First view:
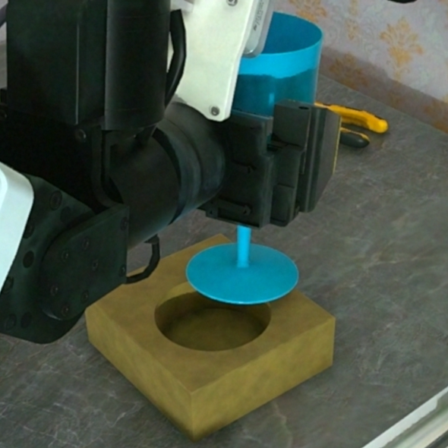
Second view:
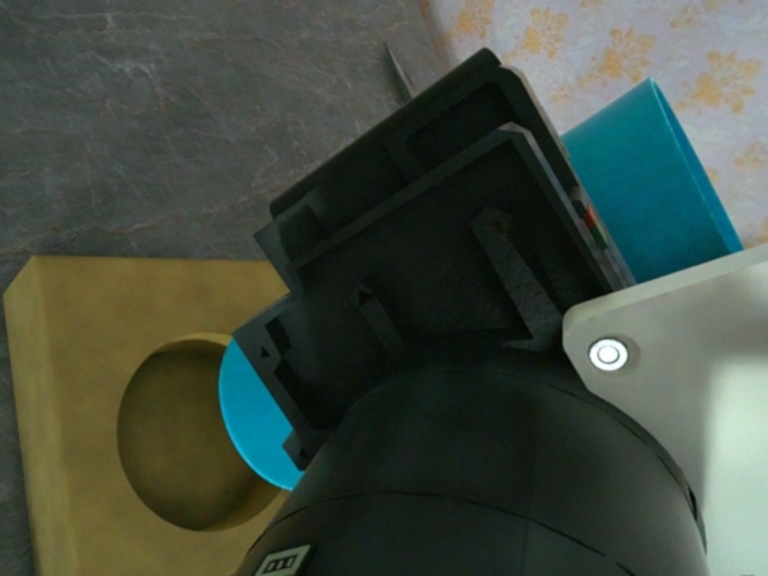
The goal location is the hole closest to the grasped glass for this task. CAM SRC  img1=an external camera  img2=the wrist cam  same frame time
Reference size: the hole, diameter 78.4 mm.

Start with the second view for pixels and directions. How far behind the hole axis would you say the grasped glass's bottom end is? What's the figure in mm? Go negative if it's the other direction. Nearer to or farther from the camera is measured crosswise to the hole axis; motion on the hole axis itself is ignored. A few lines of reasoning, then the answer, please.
The second view: leading end at (296, 396), hole at (218, 425)
The first view: leading end at (242, 273), hole at (213, 312)
Let g be the gap along the axis, d the offset away from the second view's camera, and s the offset downward in the second view
s ≈ -0.6 mm
In the second view it looks 33.2 mm out along the axis: 0.5 g + 0.87 d = 33.2
In the first view it looks 25.9 mm out along the axis: 0.78 g + 0.41 d - 0.47 s = 25.9
Solving: g = 18.3 mm, d = 27.6 mm
Answer: 27.6
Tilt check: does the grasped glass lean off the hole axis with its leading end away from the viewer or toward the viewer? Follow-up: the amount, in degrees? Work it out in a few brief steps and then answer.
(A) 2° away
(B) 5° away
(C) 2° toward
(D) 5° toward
If it were straight, the grasped glass would be seen about 38° from end-on
It's seen about 43° from end-on
Its rear end leans 43 - 38 = 5° away from the viewer, so its leading end points toward the viewer
Answer: D
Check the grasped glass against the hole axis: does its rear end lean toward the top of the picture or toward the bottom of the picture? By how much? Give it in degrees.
Up, 2°
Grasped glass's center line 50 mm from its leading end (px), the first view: (245, 207)
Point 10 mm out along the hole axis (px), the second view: (230, 421)
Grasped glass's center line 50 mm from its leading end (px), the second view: (384, 361)
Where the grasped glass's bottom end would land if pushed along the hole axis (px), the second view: (272, 405)
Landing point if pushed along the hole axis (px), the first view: (242, 294)
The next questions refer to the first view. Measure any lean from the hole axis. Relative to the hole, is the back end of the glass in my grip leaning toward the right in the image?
Yes
